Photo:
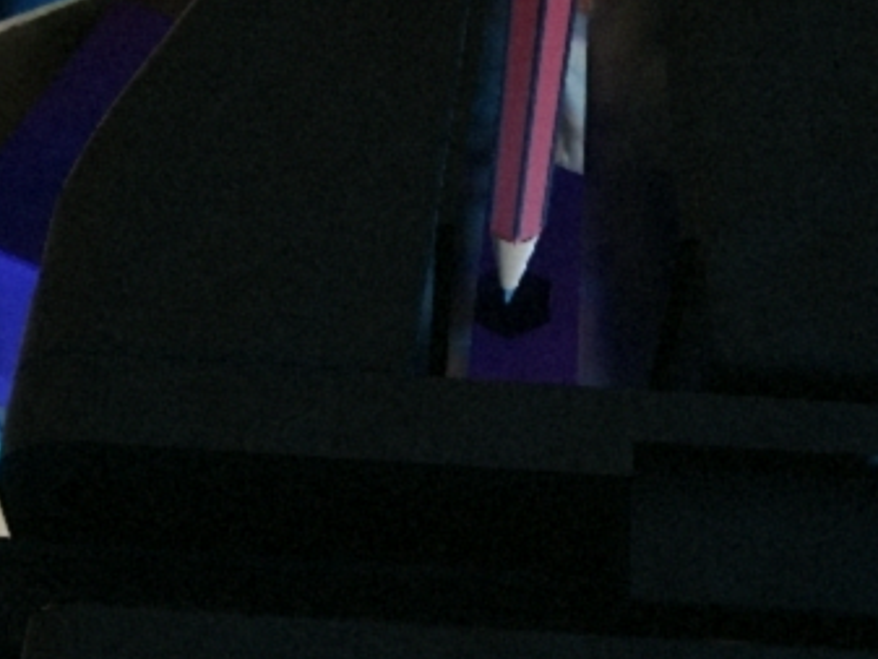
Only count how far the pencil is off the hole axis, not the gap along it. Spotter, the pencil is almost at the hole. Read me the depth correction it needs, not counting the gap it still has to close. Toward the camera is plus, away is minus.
-0.8 mm
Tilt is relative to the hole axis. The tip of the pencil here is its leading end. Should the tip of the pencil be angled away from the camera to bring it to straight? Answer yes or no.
no
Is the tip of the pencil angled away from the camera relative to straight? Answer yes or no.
yes
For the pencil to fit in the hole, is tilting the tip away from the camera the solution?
No
